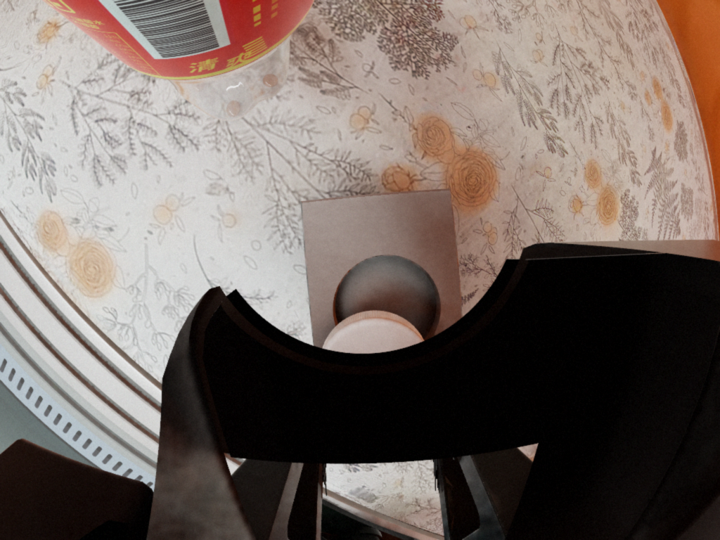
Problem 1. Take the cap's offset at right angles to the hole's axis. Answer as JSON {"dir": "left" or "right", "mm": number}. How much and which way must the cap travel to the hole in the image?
{"dir": "right", "mm": 4.9}

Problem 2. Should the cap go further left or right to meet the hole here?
right

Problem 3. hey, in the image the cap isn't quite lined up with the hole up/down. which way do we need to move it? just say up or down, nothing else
up

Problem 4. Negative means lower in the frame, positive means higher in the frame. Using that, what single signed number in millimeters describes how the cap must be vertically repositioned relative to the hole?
+18.9 mm

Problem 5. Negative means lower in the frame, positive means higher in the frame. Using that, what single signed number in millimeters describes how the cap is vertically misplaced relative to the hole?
-18.9 mm
